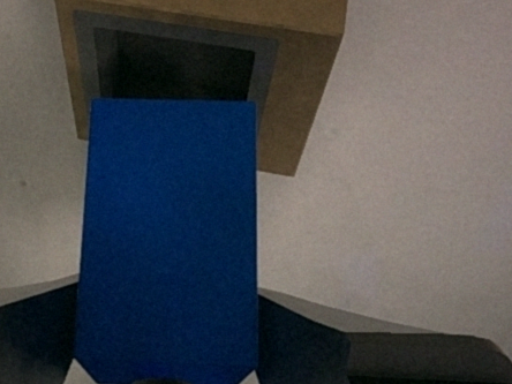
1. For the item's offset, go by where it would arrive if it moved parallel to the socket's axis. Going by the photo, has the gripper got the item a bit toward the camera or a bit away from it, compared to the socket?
A bit away from the camera, 4.2 mm.

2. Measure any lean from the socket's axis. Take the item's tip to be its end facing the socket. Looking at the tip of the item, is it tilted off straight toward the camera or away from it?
Toward

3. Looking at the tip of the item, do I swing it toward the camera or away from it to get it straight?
Away

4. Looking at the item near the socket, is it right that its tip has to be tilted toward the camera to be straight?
No

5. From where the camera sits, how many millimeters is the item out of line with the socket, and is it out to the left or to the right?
3.3 mm, to the right

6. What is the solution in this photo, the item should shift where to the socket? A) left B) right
A

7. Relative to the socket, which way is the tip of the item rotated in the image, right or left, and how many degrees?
Left, 11 degrees

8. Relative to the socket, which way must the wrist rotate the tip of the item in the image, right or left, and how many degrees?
Right, 11 degrees

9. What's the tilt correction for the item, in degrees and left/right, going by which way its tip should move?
11° right
